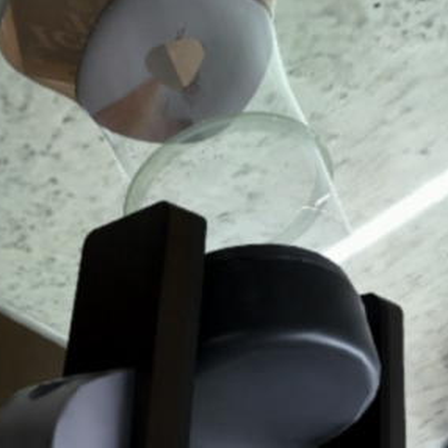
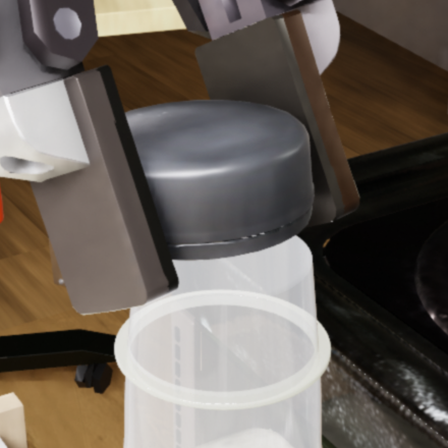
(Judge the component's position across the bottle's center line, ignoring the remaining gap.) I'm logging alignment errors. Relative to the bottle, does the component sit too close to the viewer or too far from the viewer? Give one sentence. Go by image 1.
It sits too far from the viewer.
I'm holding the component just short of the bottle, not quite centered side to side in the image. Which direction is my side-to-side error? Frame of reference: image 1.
Leftward.
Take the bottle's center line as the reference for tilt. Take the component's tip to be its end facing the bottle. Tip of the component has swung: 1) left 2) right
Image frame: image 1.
2
